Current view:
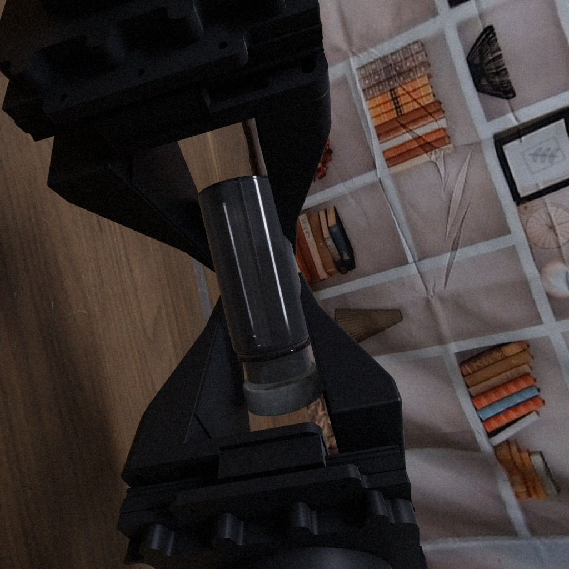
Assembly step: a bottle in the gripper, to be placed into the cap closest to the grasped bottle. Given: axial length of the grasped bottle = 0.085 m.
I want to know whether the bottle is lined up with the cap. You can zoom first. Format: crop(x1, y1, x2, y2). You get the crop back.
crop(110, 160, 440, 490)
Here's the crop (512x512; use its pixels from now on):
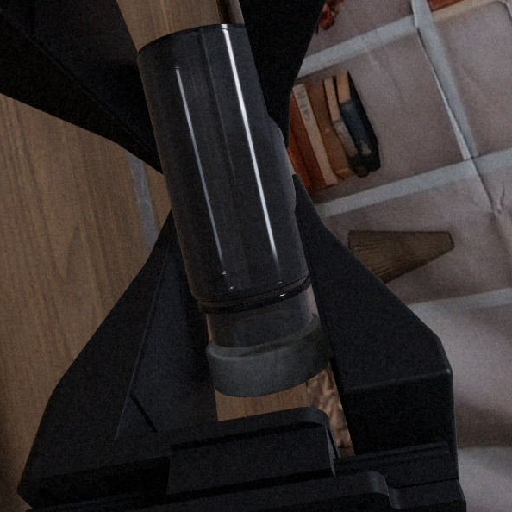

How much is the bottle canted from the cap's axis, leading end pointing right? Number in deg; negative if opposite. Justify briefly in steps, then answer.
Leading end at (262, 327)
50 mm back along its center line: (225, 162)
If it were straight, that would be at (221, 163)
The difference has a component of 3.7 px right
At about 3.43 px/mm, that's 3.7 / 3.43 = 1.1 mm
Its tail end leans asin(1.1 / 50) = 1° that way, so its leading end points left
Answer: -1

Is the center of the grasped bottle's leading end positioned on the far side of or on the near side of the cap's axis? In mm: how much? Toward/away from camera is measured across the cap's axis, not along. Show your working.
Leading end at (262, 327), cap at (263, 332)
Gap along the axis ≈ 1.1 mm
Pushed straight in, it lands at (263, 330)
Its miss has a component of 2.0 px to the far side
Scale that way ≈ 1.03 px/mm
Offset = 2.0 / 1.03 = 1.9 mm
Answer: 1.9 mm to the far side

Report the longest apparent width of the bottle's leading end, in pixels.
102

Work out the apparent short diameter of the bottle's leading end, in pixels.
30

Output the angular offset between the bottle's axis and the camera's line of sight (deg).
74

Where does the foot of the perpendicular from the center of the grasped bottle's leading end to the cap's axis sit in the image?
(263, 329)
